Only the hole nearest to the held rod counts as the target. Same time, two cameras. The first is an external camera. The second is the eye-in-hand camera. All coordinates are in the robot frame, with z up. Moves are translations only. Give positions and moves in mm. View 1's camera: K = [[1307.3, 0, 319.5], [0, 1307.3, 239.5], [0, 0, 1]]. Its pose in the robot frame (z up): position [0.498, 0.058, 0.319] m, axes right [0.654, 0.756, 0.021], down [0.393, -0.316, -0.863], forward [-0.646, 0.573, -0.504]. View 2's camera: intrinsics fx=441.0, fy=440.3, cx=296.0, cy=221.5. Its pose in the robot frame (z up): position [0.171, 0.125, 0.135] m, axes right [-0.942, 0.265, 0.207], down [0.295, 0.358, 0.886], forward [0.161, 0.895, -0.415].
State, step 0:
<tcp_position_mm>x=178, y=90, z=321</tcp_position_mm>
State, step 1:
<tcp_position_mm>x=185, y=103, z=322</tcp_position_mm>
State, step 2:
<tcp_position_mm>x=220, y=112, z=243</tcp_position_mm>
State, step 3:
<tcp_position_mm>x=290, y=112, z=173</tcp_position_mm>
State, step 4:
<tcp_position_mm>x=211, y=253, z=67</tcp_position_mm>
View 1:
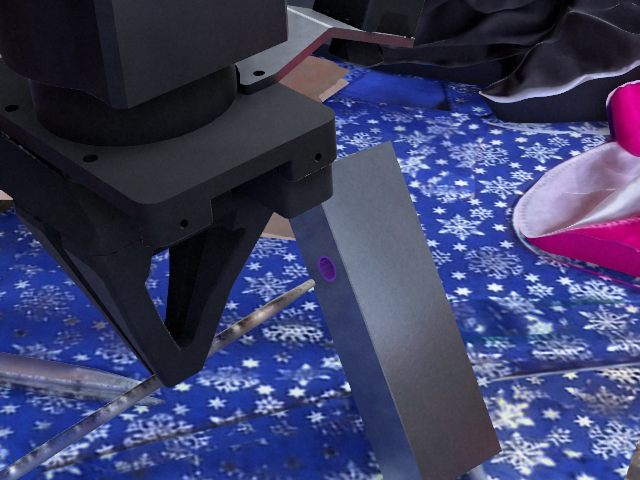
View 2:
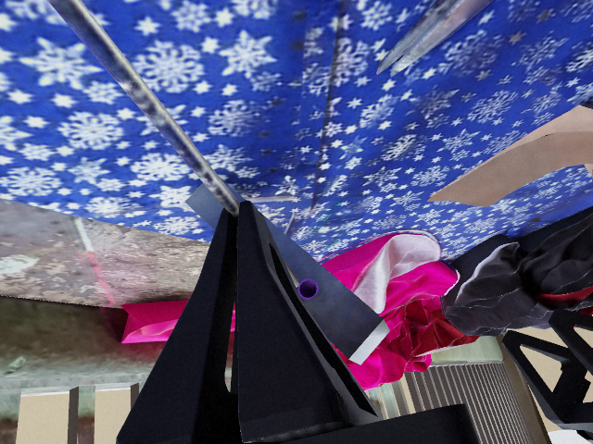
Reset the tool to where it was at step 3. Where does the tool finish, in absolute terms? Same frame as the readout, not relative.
x=290, y=112, z=173

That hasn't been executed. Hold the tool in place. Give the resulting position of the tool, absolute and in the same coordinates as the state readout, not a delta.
x=211, y=253, z=67
